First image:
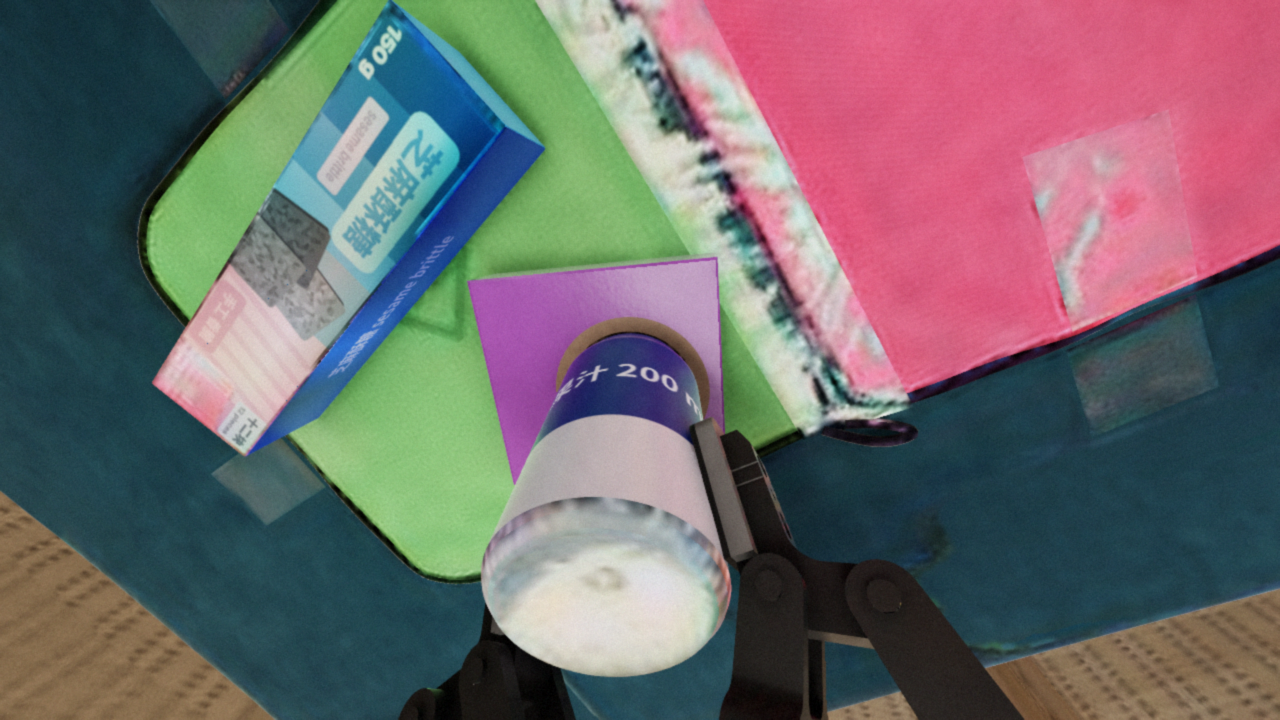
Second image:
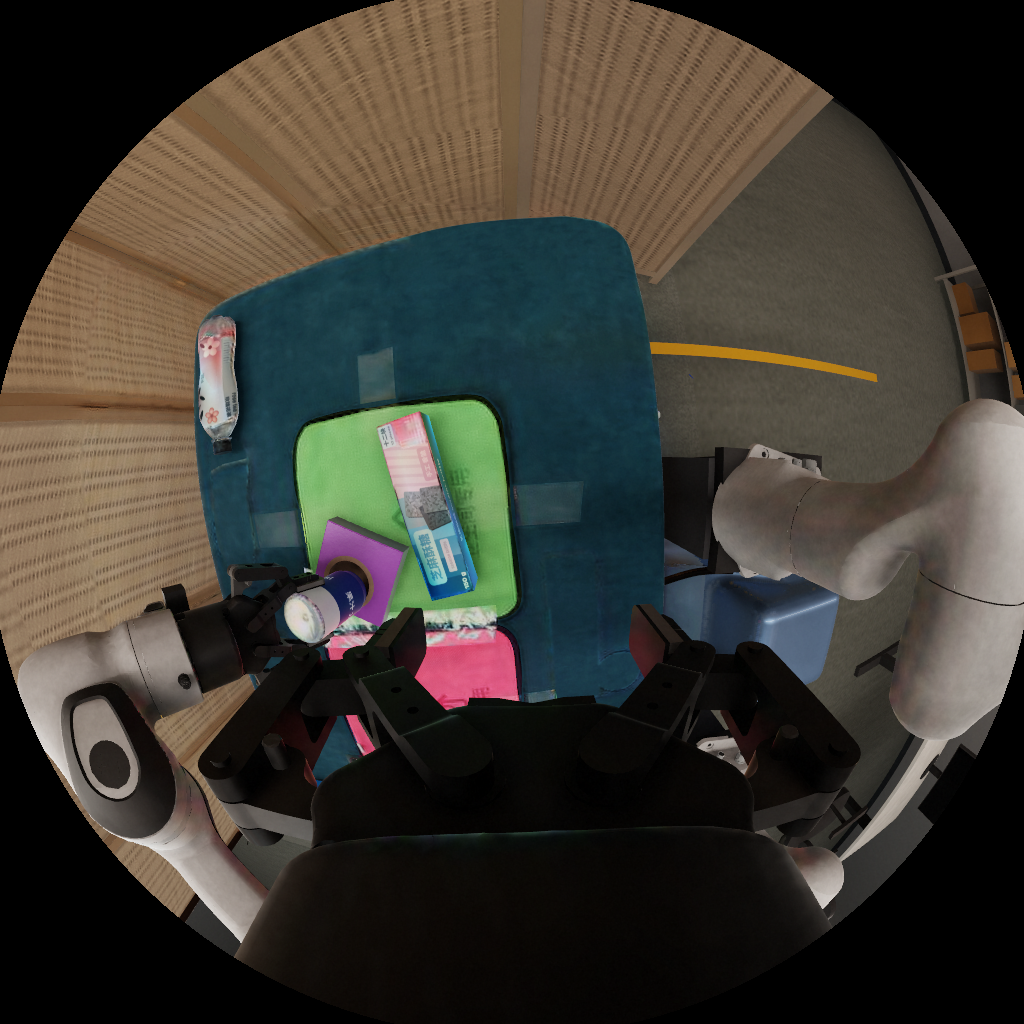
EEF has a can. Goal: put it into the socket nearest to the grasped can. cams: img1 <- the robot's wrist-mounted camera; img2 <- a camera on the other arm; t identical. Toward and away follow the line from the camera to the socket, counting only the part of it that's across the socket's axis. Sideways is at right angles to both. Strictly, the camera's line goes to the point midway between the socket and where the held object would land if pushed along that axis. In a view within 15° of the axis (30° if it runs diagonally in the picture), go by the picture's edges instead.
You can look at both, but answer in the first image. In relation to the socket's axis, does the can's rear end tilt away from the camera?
yes

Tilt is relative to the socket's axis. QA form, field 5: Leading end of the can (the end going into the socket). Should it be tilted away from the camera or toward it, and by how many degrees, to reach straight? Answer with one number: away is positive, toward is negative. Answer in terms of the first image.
6°

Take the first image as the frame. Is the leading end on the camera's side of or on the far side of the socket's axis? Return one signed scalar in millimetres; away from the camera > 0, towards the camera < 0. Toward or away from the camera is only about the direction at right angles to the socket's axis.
-7.8

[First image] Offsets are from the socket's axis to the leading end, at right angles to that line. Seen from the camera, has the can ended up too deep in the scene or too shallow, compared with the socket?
Too shallow
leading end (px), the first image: (631, 385)
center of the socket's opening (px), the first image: (631, 392)
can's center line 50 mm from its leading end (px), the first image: (622, 460)
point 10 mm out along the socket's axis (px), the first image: (628, 401)
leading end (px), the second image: (349, 589)
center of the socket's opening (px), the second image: (348, 582)
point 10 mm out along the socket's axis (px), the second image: (344, 585)
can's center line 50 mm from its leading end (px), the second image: (327, 603)
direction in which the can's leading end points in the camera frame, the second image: [0.13, -0.15, 0.98]
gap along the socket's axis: 10.0 mm
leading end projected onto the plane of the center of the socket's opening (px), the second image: (352, 586)
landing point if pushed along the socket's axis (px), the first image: (634, 377)
